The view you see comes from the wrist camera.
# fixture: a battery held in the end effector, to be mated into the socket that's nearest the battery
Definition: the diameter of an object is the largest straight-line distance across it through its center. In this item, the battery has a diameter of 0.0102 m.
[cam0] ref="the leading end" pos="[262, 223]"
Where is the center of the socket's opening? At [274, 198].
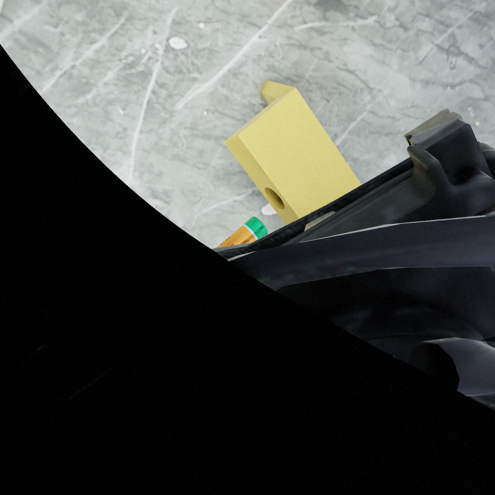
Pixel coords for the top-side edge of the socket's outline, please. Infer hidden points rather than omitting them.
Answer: [265, 187]
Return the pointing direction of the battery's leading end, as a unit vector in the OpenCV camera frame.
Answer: [0.74, -0.64, 0.20]
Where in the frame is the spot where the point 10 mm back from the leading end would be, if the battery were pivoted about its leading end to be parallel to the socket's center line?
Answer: [245, 238]
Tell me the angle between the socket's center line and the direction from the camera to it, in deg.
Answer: 71
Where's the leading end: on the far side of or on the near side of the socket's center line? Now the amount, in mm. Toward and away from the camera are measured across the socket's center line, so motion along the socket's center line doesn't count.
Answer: 14 mm to the near side
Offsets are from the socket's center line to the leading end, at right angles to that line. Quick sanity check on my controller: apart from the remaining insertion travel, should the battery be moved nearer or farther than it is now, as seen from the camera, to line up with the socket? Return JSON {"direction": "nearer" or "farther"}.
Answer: {"direction": "farther"}
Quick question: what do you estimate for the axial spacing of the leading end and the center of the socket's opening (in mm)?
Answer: 16
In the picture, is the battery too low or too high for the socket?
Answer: It's too low in the picture.
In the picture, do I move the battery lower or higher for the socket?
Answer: Move it higher in the picture.
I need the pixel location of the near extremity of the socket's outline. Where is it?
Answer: [278, 195]
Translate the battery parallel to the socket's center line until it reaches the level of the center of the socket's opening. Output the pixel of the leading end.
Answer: [289, 199]
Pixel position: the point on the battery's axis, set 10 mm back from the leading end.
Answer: [245, 237]
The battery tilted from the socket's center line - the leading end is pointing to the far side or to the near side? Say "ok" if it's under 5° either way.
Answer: ok
